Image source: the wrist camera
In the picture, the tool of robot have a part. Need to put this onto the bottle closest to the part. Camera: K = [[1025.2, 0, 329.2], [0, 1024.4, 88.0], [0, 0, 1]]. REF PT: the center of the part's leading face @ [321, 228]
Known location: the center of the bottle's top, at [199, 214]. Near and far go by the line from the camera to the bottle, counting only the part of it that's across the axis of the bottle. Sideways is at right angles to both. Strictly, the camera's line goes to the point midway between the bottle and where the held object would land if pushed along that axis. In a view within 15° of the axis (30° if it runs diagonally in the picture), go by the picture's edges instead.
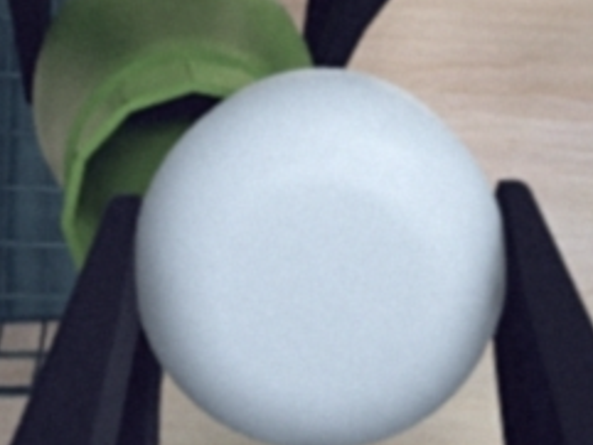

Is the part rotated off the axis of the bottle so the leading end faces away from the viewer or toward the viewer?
away
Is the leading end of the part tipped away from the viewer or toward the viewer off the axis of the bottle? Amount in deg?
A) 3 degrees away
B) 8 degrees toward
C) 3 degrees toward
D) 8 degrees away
D
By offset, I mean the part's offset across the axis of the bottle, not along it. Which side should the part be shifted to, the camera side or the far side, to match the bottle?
The camera side, 5.8 mm.
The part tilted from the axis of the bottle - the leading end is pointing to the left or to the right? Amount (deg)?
right, 8 degrees
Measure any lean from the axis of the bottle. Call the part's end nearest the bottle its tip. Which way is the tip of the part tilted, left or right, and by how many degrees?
Right, 8 degrees
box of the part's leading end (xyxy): [160, 68, 482, 385]
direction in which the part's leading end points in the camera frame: [-0.01, -0.08, 1.00]
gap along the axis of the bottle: 8.9 mm
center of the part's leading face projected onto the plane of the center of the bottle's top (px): [310, 210]
